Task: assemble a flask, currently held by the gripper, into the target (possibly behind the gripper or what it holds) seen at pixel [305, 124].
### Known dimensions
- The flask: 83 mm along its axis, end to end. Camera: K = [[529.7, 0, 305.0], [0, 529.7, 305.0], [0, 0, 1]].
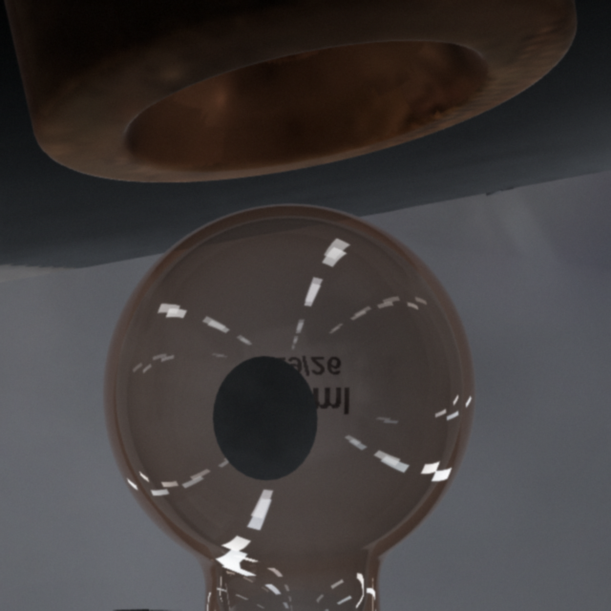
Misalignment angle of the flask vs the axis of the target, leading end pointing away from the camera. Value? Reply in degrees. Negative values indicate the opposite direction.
13

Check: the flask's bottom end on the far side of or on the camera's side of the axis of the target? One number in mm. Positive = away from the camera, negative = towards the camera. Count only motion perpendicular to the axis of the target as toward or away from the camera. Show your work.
Leading end at (289, 212), target at (305, 124)
Gap along the axis ≈ 14.1 mm
Pushed straight in, it lands at (271, 118)
Its miss has a component of 12.7 px towards the camera
Scale that way ≈ 1.75 px/mm
Offset = 12.7 / 1.75 = 7.3 mm
Answer: -7.3

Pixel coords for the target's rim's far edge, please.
(308, 158)

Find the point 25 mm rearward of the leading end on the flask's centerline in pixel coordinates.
(291, 381)

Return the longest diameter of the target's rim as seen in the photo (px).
371

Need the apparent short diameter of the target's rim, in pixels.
101

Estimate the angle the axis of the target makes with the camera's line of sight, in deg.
76

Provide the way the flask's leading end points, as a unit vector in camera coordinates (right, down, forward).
[-0.01, -0.99, 0.14]

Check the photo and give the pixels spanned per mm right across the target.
6.2

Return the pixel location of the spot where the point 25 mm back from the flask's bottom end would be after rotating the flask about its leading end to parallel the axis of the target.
(320, 374)
